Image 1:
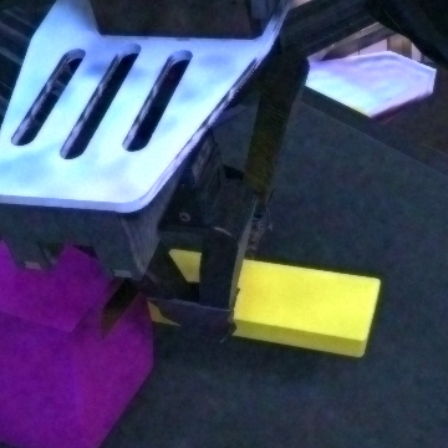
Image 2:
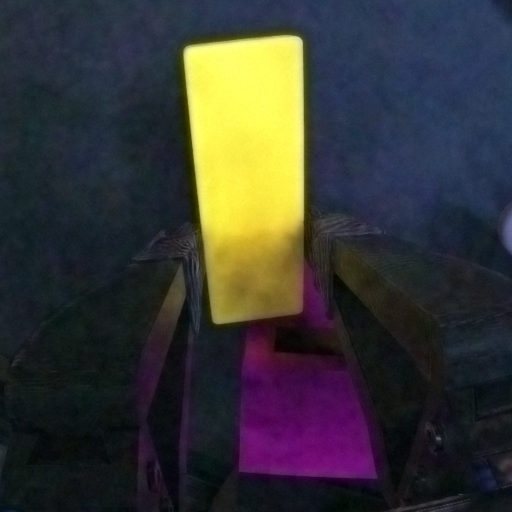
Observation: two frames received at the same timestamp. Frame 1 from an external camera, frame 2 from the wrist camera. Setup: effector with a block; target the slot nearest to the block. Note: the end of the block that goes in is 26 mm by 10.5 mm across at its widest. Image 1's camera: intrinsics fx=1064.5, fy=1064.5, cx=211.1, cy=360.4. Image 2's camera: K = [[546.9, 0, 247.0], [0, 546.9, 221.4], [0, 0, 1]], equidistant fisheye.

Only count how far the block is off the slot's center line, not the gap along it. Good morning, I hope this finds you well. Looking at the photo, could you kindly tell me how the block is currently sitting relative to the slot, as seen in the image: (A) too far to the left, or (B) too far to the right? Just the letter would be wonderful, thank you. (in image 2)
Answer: A
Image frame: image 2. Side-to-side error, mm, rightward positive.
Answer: -20 mm
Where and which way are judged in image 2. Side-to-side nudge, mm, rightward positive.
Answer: 20 mm
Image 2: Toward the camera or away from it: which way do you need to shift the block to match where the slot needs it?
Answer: Toward
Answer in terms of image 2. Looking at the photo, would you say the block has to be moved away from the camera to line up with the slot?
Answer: No
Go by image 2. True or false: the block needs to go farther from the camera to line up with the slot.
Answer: False
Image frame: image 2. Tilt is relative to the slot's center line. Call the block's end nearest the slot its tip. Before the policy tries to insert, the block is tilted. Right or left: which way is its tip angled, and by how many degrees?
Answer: Right, 4 degrees
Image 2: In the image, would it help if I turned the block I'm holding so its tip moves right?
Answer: No
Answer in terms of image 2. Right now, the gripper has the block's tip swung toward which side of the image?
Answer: Right
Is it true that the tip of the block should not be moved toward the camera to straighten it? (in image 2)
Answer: No
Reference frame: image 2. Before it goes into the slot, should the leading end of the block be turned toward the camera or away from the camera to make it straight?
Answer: toward
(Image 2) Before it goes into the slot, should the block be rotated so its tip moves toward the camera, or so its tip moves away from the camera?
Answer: It should be rotated so its tip moves toward the camera.
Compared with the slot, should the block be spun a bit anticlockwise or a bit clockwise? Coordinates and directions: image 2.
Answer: clockwise
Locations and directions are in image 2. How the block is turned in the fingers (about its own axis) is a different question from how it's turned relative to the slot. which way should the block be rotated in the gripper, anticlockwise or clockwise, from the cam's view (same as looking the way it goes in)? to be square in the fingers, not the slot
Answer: clockwise
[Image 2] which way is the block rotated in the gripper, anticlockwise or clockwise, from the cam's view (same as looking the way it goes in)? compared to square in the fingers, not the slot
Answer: anticlockwise
